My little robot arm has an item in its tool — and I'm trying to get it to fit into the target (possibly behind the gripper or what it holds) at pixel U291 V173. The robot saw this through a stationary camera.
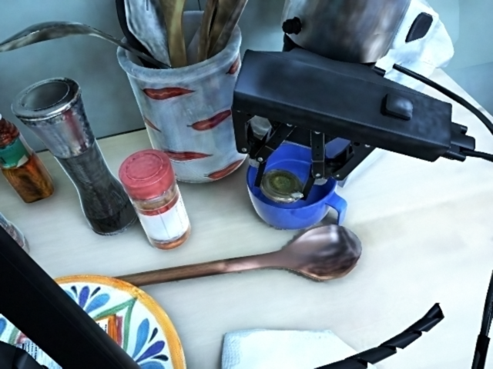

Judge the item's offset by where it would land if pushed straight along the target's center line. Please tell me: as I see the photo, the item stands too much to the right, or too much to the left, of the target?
Too much to the left

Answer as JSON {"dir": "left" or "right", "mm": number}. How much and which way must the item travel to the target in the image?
{"dir": "right", "mm": 12.2}

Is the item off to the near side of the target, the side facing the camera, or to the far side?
near

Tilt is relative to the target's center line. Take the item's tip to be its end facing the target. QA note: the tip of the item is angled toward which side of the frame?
Left

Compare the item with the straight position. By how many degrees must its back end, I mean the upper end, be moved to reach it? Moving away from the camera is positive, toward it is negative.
-4°

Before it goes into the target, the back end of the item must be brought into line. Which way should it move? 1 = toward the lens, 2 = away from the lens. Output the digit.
1
